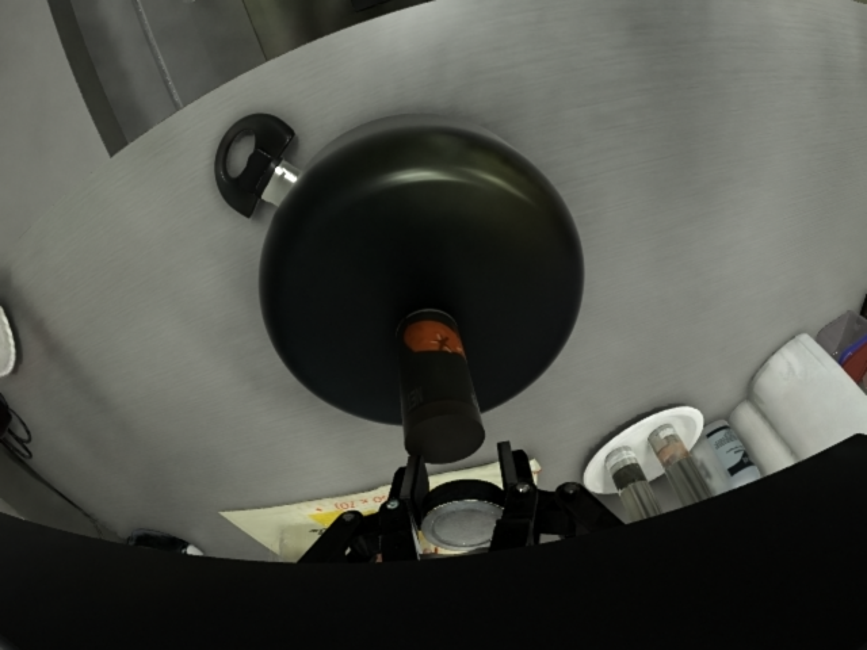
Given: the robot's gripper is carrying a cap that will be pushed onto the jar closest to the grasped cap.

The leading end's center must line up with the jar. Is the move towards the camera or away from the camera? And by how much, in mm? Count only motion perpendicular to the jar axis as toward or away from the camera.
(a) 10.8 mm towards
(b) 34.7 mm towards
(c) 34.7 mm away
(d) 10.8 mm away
a
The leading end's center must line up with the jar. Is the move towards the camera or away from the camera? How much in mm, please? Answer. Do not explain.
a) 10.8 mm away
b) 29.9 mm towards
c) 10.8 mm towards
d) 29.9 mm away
c
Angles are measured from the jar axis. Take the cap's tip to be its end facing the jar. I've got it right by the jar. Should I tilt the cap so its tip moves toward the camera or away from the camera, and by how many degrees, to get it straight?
Tip toward the camera, 9°
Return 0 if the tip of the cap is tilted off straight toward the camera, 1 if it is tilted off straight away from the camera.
1
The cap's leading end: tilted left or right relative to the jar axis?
right
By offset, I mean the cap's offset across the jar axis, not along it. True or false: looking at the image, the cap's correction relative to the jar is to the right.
False
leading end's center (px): (465, 506)
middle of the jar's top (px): (445, 441)
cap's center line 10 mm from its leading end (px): (466, 523)
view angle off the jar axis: 53°
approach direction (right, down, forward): [-0.12, -0.59, 0.80]
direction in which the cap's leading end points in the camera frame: [0.01, -0.46, 0.89]
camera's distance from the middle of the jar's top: 20.4 cm
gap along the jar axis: 32.1 mm
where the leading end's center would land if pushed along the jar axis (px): (454, 452)
